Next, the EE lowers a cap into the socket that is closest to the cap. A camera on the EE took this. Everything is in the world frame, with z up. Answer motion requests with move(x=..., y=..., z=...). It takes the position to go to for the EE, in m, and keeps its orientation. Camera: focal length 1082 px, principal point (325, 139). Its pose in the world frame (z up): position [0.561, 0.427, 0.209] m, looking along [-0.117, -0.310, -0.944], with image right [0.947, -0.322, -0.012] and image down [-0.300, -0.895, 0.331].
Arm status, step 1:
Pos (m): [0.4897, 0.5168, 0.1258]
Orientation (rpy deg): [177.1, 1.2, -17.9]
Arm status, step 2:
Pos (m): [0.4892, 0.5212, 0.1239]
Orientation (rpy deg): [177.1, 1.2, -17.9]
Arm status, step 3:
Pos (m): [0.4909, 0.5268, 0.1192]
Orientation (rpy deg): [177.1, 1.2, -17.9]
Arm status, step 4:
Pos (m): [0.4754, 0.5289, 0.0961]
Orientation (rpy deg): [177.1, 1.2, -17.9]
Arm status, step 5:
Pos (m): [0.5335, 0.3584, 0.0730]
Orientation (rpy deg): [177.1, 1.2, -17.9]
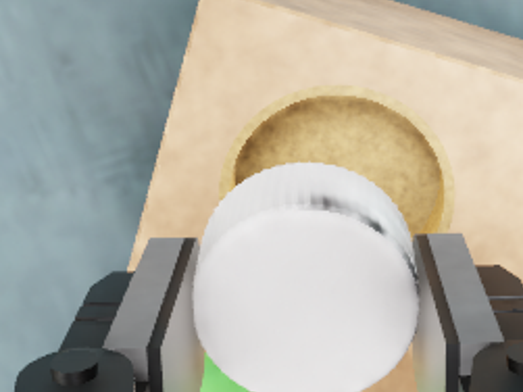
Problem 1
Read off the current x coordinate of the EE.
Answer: 0.5335
